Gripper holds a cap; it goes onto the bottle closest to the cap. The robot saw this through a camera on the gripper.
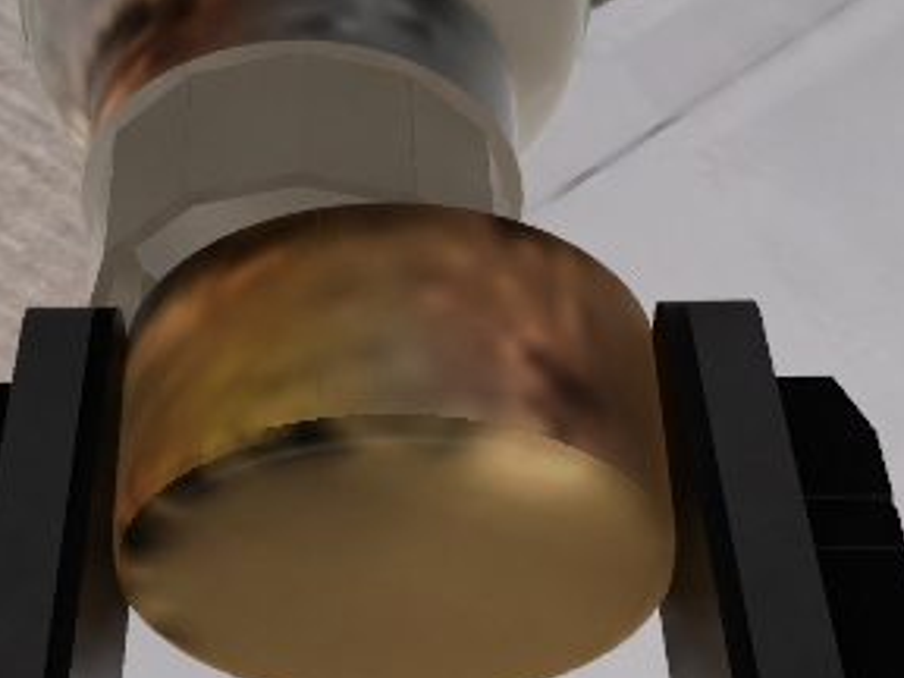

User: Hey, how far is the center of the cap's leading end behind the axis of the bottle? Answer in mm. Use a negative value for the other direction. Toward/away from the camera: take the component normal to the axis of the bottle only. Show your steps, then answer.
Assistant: Leading end at (388, 365), bottle at (300, 327)
Gap along the axis ≈ 5.7 mm
Pushed straight on, it lands at (385, 309)
Its miss has a component of 17.5 px toward the viewer
Scale that way ≈ 8.31 px/mm
Offset = 17.5 / 8.31 = 2.1 mm
Final answer: -2.1
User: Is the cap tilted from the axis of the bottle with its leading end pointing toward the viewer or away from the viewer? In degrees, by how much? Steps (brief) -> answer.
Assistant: Leading end at (388, 365)
10 mm back along its center line: (390, 478)
If it were straight, that would be at (392, 471)
The difference has a component of 7.5 px away from the viewer
At about 8.31 px/mm, that's 7.5 / 8.31 = 0.9 mm
Its rear end leans asin(0.9 / 10) = 5° that way, so its leading end points toward the viewer
Final answer: toward, 5 degrees
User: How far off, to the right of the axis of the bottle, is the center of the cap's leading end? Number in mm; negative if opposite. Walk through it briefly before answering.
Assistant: Leading end at (388, 365), bottle at (300, 327)
Gap along the axis ≈ 5.7 mm
Pushed straight on, it lands at (385, 309)
Its miss has a component of 86.2 px to the right
Scale that way ≈ 12.58 px/mm
Offset = 86.2 / 12.58 = 6.9 mm
Final answer: 6.9
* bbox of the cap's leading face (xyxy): [124, 198, 654, 503]
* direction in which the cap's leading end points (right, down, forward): [0.03, -0.73, 0.69]
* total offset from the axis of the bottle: 7.2 mm
